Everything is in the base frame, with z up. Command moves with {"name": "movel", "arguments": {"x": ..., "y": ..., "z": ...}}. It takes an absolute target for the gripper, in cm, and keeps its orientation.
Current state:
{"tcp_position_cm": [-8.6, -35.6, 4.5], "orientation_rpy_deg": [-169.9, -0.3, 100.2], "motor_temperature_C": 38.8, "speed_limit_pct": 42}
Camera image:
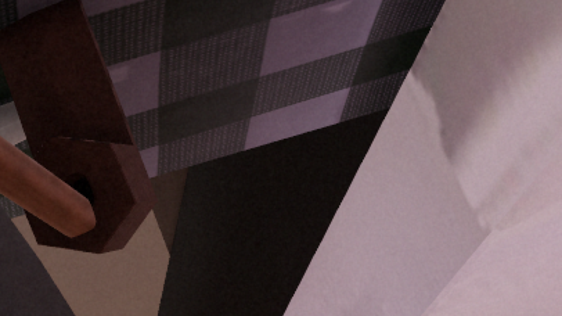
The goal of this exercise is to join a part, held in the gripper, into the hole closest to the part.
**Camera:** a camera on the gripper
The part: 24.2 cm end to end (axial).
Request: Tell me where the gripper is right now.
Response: [-8.6, -35.6, 4.5]
